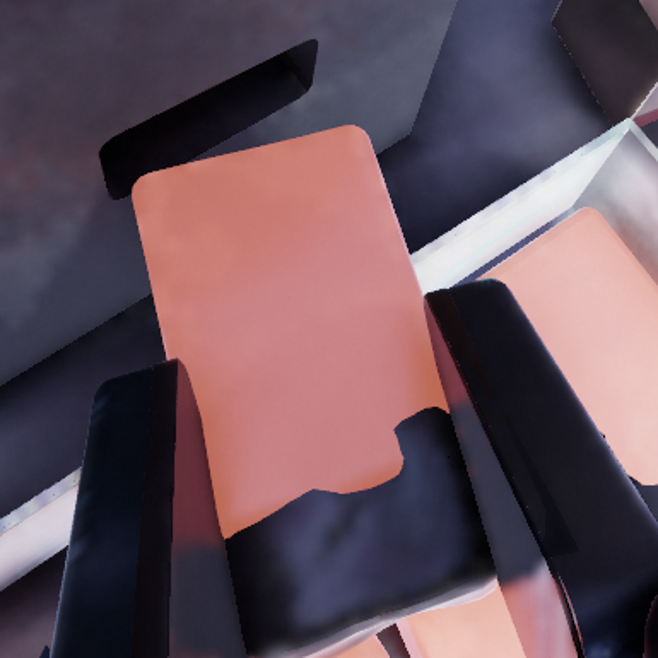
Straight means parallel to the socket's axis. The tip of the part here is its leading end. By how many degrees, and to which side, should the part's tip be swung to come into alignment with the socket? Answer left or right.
18 degrees, left

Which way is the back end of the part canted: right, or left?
It's canted left.

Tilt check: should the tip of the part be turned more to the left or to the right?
left

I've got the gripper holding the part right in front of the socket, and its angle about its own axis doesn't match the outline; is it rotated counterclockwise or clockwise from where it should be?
It's rotated 7° counterclockwise from where it should be.

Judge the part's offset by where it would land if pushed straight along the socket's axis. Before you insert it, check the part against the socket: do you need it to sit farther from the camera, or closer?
Closer

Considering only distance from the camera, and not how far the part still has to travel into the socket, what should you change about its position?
Move it closer to the camera

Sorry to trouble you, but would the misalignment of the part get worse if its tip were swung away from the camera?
Yes
